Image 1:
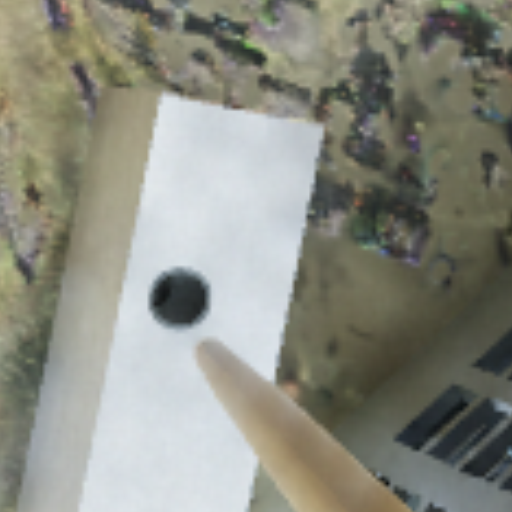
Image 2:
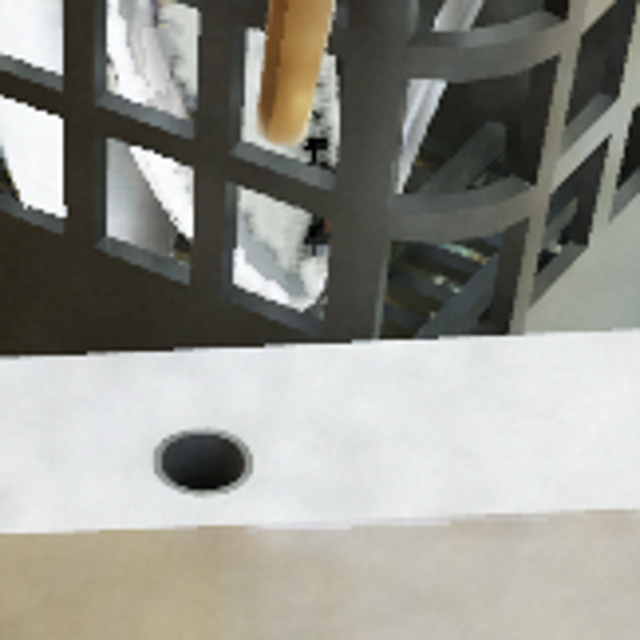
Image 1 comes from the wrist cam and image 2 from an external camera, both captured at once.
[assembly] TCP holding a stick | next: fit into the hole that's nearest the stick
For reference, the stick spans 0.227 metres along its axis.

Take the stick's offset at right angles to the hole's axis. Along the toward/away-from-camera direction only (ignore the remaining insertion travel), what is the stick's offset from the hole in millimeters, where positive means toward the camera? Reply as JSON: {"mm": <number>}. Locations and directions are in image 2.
{"mm": 1.6}
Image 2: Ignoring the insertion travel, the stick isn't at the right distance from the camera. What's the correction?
Move it farther from the camera.
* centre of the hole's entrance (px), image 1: (180, 298)
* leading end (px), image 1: (208, 352)
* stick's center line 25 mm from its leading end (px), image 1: (244, 394)
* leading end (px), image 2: (280, 128)
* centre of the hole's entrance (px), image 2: (203, 461)
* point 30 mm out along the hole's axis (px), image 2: (220, 86)
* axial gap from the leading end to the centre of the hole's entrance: 28.2 mm
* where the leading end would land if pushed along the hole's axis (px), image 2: (257, 479)
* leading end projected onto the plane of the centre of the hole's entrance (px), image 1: (156, 327)
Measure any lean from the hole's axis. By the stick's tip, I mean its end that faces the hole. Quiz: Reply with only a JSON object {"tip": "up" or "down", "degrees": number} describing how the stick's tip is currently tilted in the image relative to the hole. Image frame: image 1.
{"tip": "up", "degrees": 3}
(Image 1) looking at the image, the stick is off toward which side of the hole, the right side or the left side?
the left side
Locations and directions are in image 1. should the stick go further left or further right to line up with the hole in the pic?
further right
